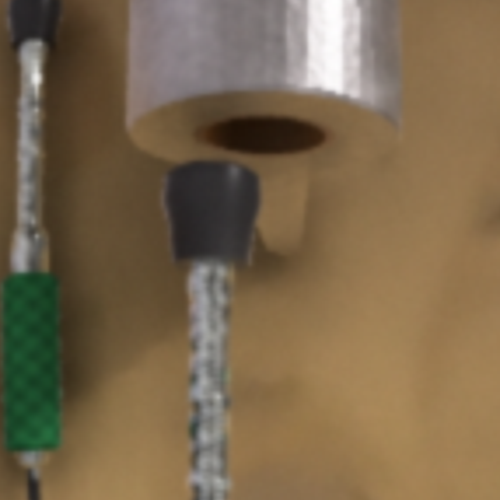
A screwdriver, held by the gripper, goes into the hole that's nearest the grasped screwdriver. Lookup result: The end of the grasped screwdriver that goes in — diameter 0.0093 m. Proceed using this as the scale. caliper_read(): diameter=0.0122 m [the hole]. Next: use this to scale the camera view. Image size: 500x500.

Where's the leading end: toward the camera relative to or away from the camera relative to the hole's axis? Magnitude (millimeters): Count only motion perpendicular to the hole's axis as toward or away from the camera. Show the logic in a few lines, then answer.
Leading end at (212, 172), hole at (264, 136)
Gap along the axis ≈ 5.6 mm
Pushed straight in, it lands at (212, 122)
Its miss has a component of 13.3 px toward the camera
Scale that way ≈ 3.13 px/mm
Offset = 13.3 / 3.13 = 4.2 mm
Final answer: toward, 4.2 mm

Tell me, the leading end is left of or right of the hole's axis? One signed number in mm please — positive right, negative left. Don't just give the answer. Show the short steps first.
Leading end at (212, 172), hole at (264, 136)
Gap along the axis ≈ 5.6 mm
Pushed straight in, it lands at (212, 122)
Its miss has a component of 52.1 px left
Scale that way ≈ 10.27 px/mm
Offset = 52.1 / 10.27 = 5.1 mm
Final answer: -5.1
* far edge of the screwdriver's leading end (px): (213, 186)
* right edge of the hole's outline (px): (326, 139)
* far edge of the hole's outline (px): (262, 154)
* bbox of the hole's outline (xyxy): [202, 116, 326, 154]
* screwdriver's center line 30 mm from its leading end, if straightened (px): (209, 463)
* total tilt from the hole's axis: 2°
